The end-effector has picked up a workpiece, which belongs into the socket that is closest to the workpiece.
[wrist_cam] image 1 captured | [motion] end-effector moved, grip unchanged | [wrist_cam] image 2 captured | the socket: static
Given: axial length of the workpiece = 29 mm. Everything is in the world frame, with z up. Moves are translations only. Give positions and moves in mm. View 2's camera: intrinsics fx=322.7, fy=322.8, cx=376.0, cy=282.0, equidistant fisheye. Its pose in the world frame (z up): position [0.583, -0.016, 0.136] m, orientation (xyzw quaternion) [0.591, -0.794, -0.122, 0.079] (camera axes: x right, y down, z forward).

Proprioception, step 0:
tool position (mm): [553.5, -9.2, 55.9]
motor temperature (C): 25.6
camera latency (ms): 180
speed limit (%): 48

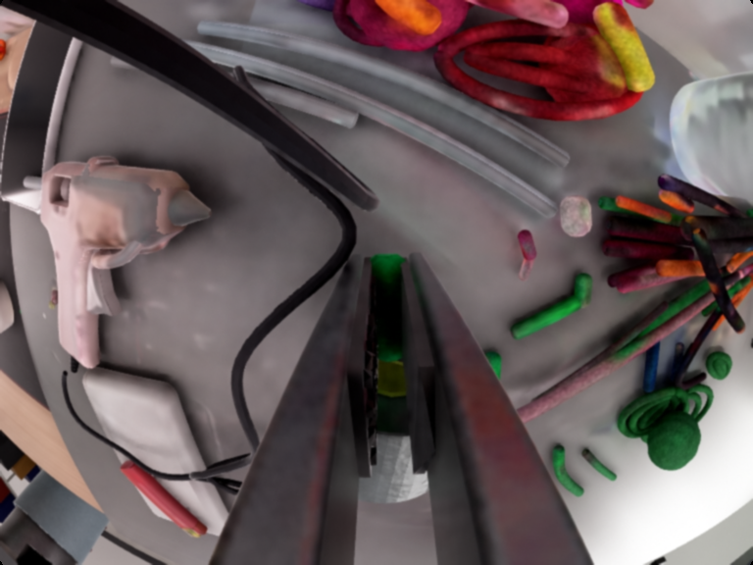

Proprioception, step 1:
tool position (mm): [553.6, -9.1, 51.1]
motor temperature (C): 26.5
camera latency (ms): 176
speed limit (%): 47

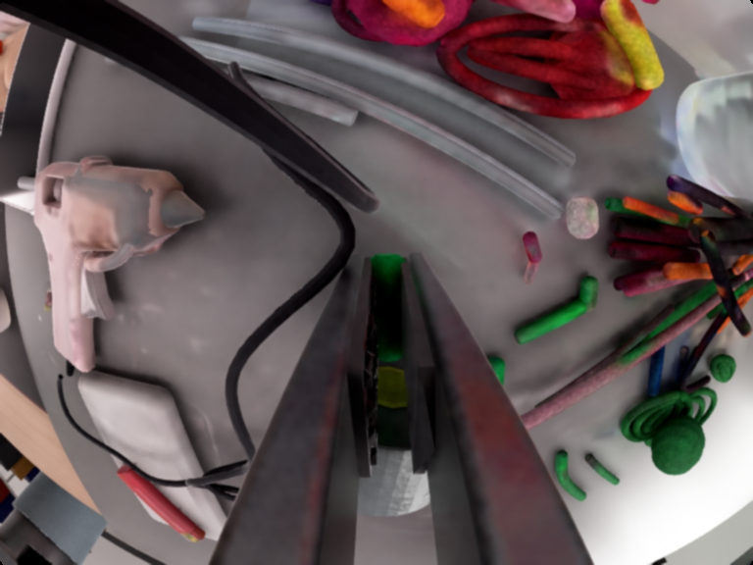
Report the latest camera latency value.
176 ms
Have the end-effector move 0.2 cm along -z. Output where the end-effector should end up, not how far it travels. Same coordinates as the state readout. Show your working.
Now at [553.6, -9.1, 51.1]
Move by [0.0, 0.0, -2.0]
x: 553.6 + 0.0 = 553.6
y: -9.1 + 0.0 = -9.1
z: 51.1 - 2.0 = 49.1
Answer: [553.6, -9.1, 49.1]
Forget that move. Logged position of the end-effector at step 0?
[553.5, -9.2, 55.9]
